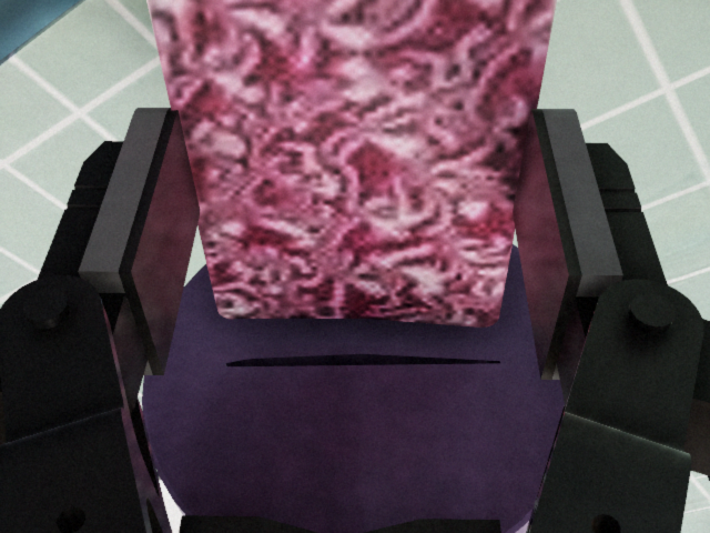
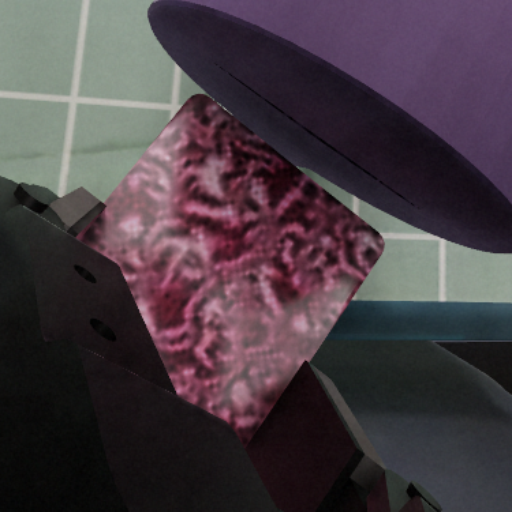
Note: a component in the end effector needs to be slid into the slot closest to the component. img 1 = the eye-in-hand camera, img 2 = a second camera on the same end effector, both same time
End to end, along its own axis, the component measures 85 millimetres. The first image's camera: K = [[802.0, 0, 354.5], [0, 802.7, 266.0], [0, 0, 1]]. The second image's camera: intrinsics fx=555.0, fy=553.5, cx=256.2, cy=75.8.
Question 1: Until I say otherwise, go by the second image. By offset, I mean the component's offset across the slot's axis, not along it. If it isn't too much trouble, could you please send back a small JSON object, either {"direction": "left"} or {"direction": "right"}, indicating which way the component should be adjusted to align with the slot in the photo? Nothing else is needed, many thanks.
{"direction": "right"}
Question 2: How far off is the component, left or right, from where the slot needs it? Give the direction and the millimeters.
0.7 mm left
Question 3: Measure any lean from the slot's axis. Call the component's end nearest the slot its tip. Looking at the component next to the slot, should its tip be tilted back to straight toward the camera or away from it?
Its tip should be tilted back away from the camera.
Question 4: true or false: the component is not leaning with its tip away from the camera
true
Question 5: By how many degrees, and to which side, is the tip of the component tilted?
4° to the right
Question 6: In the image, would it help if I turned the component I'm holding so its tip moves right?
No
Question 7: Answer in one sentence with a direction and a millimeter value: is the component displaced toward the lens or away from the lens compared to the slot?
It is displaced 4.6 mm away from the lens.
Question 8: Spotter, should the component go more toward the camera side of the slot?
Yes
